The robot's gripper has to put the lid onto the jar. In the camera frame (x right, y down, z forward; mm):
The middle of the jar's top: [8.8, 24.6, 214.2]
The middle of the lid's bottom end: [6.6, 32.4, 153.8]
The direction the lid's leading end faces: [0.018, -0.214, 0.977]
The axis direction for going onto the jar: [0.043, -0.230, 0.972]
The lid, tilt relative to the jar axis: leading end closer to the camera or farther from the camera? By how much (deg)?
1° farther

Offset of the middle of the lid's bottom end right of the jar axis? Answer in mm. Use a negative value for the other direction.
0.4

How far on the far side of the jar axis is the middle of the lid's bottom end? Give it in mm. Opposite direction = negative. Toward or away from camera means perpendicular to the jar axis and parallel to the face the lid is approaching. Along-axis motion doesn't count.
-6.3

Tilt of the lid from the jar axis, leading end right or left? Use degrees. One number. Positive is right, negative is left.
-1
